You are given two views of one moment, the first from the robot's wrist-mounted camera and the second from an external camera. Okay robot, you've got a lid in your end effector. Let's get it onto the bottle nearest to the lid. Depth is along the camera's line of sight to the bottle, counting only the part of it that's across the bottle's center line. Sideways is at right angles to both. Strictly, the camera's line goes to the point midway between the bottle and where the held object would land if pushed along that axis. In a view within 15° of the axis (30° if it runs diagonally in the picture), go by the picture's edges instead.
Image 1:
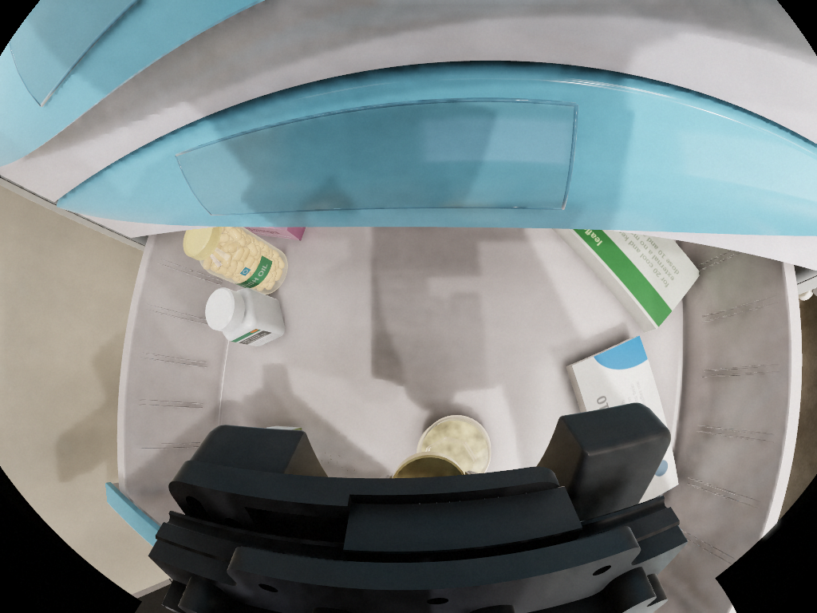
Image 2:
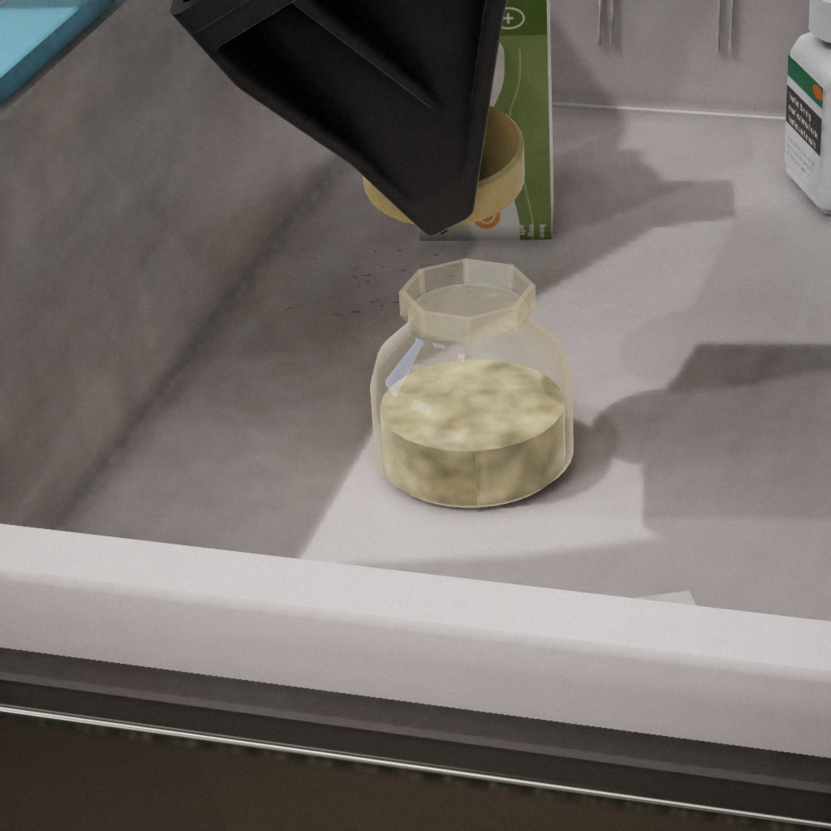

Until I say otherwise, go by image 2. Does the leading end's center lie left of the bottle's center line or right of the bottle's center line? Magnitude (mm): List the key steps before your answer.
Leading end at [444, 177], bottle at [467, 288]
Gap along the axis ≈ 24.9 mm
Pushed straight on, it lands at [448, 274]
Its miss has a component of 18.1 px left
Scale that way ≈ 4.29 px/mm
Offset = 18.1 / 4.29 = 4.2 mm
Answer: 4.2 mm left
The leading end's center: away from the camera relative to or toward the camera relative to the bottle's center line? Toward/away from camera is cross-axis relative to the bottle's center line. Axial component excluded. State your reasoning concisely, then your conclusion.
Image 2: leading end at [444, 177], bottle at [467, 288]
Image 1: leading end at [428, 486], bottle at [448, 464]
Let g be the gap along the axis, d the offset away from image 2's camera, and s the offset to the right in image 2
s ≈ -4.2 mm
In image 2 it looks 25.6 mm out along the axis: 0.89 g + 0.45 d = 25.6
In image 1 it looks -4.1 mm across the axis (right is positive): -0.84 d - 0.54 s = -4.1
Solving: g = 24.9 mm, d = 7.6 mm
Answer: Away
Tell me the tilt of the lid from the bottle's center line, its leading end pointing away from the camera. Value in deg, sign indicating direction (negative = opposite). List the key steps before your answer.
If it were straight, the lid would be seen about 66° from end-on
It's seen about 54° from end-on
Its back end leans 66 - 54 = 12° toward the camera, so its leading end points away from the camera
Answer: 12
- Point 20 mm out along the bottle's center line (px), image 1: [443, 474]
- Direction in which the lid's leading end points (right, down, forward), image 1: [0.03, 0.24, 0.97]
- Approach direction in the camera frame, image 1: [0.24, 0.21, 0.95]
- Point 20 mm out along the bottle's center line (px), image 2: [463, 209]
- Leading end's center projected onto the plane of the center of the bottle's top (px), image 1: [436, 472]
